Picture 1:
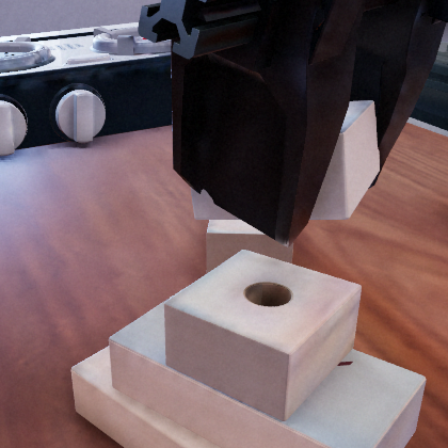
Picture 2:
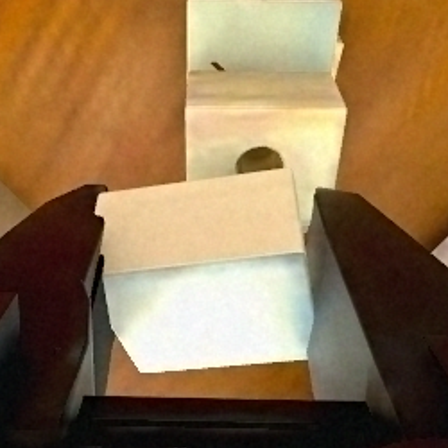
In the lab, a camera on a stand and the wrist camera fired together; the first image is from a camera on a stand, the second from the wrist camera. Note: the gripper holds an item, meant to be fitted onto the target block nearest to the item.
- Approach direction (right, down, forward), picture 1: [0.06, 0.89, 0.46]
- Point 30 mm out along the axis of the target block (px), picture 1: [271, 152]
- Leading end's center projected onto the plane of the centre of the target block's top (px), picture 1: [284, 273]

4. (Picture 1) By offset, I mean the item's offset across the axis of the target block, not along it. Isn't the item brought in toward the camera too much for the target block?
No
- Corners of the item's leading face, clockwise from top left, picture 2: [97, 192], [292, 165], [309, 275], [149, 292]

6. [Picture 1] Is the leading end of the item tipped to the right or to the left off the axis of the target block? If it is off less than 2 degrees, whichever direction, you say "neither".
Right

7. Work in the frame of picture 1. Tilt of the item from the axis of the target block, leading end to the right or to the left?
Right
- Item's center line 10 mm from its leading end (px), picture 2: [211, 289]
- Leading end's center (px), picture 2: [211, 237]
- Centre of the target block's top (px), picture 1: [263, 293]
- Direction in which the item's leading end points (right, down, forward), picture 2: [0.01, -0.65, 0.76]
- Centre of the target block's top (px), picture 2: [261, 170]
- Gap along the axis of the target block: 18.2 mm

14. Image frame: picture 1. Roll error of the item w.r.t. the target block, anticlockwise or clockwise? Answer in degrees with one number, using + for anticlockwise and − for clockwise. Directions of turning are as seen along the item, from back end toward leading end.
+12
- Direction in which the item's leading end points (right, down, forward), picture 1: [0.18, 0.92, 0.34]
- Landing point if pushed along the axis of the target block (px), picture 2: [211, 173]
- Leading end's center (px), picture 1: [290, 195]
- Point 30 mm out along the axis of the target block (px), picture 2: [278, 288]
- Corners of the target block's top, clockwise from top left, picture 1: [161, 302], [243, 248], [363, 284], [290, 354]
